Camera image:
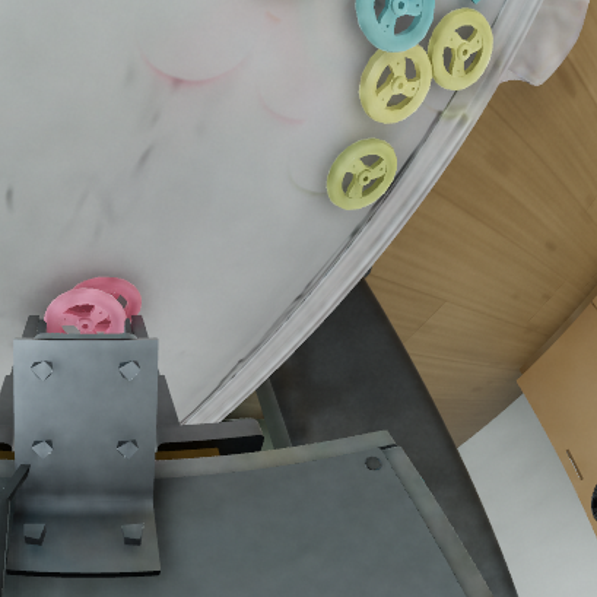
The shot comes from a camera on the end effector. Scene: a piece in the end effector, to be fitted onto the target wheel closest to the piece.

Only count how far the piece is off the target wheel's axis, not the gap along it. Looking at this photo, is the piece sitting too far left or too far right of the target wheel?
It's sitting too far left.

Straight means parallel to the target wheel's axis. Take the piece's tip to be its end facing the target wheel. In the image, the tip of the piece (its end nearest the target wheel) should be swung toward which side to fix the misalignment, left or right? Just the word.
left

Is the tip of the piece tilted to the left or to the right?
The tip is tilted to the right.

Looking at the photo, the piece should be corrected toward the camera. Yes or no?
No

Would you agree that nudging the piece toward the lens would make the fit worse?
Yes

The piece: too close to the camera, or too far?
Too close

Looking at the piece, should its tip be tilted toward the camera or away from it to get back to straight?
toward

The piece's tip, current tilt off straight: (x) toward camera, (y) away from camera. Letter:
y
